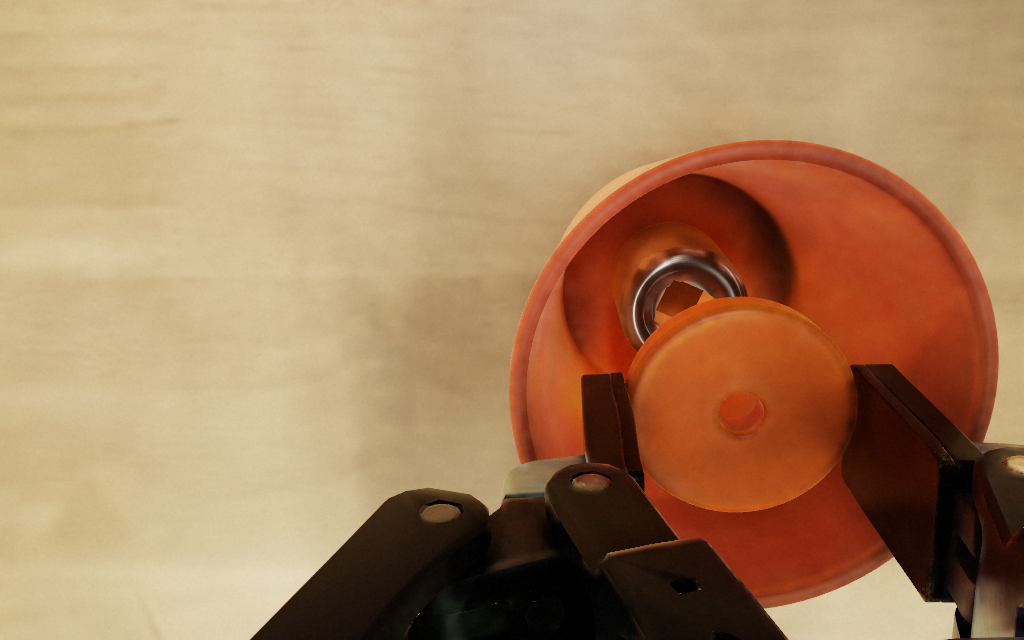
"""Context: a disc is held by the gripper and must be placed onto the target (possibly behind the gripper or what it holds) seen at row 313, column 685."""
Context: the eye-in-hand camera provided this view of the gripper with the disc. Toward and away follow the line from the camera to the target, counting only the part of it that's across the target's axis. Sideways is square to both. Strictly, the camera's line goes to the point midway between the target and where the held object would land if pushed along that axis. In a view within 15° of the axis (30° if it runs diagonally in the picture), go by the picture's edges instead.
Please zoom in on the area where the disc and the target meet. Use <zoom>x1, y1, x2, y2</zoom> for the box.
<zoom>580, 150, 1010, 580</zoom>
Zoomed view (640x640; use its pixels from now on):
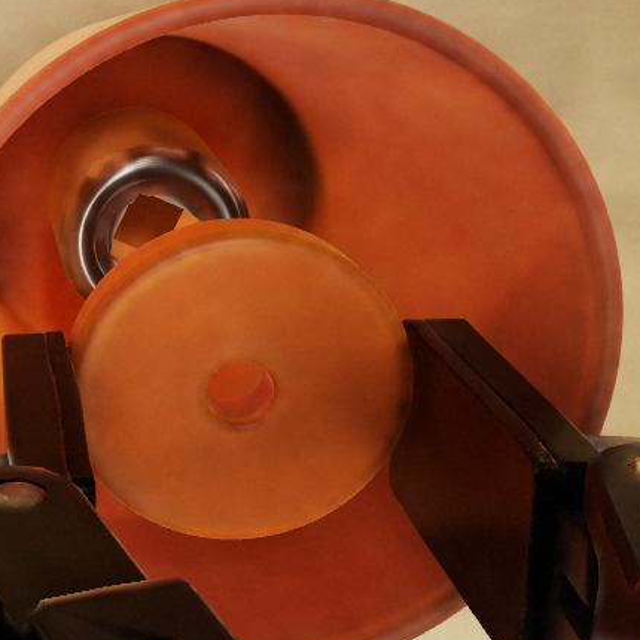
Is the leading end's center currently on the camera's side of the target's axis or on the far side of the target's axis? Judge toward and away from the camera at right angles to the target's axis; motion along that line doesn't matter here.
far side
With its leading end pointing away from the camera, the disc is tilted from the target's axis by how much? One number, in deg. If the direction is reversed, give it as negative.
-3.0
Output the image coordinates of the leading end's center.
[227, 368]
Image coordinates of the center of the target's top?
[157, 243]
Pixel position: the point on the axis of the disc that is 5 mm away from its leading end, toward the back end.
[236, 385]
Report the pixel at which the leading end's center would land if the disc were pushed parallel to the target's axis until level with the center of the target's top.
[170, 270]
